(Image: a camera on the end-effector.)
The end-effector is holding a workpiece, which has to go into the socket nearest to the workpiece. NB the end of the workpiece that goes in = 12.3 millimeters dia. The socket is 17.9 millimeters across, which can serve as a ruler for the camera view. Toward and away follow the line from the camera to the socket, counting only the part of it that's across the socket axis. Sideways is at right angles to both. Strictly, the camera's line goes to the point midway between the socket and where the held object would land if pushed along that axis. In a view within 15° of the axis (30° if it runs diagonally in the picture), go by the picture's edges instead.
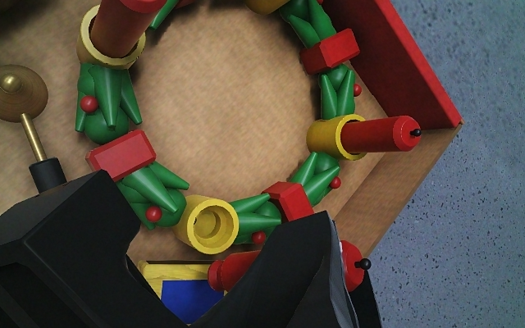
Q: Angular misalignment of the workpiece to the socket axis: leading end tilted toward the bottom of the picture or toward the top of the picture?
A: Down
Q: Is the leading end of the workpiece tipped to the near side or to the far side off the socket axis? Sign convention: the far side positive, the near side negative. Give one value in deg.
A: -16
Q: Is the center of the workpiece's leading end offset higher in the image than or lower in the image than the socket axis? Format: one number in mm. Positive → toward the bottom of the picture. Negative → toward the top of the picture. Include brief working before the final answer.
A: Leading end at (216, 275), socket at (214, 226)
Gap along the axis ≈ 13.6 mm
Pushed straight in, it lands at (205, 268)
Its miss has a component of 40.8 px toward the bottom of the picture
Scale that way ≈ 2.38 px/mm
Offset = 40.8 / 2.38 = 17.1 mm
So: 17.1
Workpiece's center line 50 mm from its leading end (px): (325, 267)
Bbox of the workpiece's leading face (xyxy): [205, 260, 227, 291]
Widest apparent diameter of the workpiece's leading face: 31 px
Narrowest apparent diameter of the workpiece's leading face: 21 px
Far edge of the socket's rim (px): (231, 236)
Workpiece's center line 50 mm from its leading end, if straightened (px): (278, 317)
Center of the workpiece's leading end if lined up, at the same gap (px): (226, 231)
